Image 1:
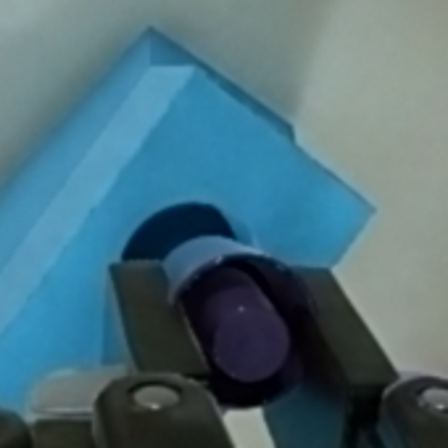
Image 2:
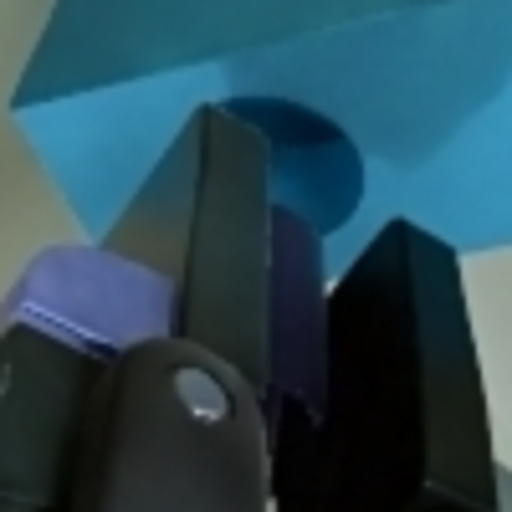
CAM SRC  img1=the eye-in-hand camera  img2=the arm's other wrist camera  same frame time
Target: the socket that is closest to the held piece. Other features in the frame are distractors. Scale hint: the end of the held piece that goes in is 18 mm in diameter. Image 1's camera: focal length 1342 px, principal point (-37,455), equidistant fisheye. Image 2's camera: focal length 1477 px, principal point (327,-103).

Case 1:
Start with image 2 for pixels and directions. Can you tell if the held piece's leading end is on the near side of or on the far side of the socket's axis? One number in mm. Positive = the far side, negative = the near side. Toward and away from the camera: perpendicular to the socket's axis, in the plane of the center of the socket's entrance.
-0.1
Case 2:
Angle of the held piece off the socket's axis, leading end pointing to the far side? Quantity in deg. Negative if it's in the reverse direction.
1
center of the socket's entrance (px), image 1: (192,278)
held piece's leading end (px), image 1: (209,293)
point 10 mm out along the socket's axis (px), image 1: (207,290)
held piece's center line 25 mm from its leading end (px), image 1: (246,337)
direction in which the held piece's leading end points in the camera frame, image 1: [0.01, -0.32, 0.95]
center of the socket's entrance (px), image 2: (266,173)
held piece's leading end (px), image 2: (250,253)
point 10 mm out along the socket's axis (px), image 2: (252,239)
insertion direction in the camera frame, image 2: [0.12, -0.52, 0.85]
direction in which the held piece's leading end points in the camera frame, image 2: [0.07, -0.51, 0.86]
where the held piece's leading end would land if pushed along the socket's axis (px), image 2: (268,173)
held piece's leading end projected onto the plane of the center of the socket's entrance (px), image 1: (191,279)
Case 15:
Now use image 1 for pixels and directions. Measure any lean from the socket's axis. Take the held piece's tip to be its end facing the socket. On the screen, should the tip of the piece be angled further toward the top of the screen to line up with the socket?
No
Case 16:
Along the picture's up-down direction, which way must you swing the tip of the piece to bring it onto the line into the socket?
Downward
